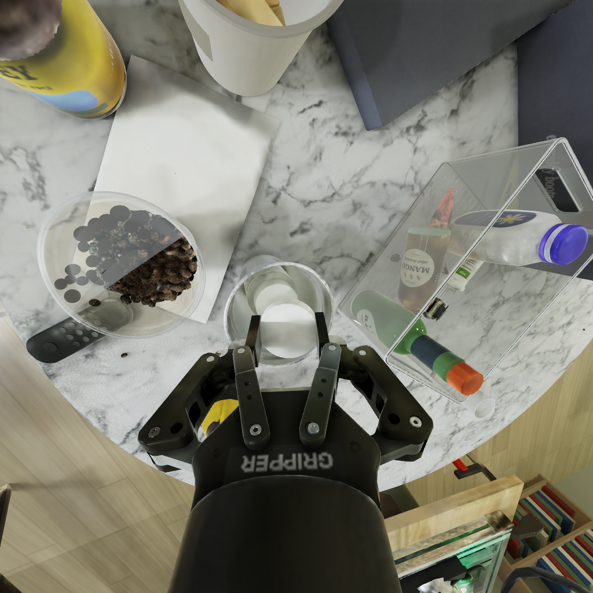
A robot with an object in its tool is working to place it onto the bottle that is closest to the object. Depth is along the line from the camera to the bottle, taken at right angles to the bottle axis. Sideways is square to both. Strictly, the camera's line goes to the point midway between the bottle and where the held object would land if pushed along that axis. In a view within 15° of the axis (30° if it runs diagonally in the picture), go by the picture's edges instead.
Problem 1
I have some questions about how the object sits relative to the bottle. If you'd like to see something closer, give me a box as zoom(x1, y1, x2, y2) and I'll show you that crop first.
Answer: zoom(230, 260, 340, 370)
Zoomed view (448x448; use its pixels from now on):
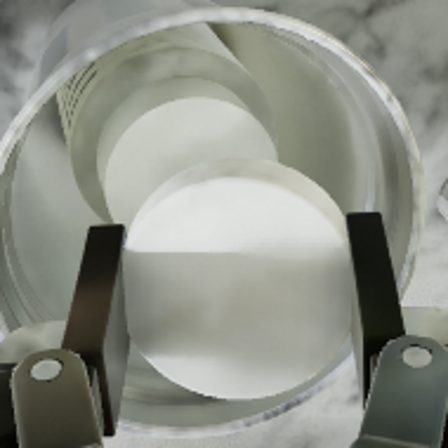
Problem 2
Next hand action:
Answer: Swing the object's back end 12° right and 9° away from the camera, pivoting on its leading end. Move the object 1 mm left and 6 mm towards the camera. Then push it straight on.
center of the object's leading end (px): (240, 266)
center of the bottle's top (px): (193, 182)
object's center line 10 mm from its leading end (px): (238, 287)
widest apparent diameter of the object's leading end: 232 px
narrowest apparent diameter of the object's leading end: 212 px
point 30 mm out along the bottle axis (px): (220, 235)
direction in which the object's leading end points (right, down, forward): [0.01, -0.29, 0.96]
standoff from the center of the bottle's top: 34 mm
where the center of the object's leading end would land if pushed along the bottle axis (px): (208, 203)
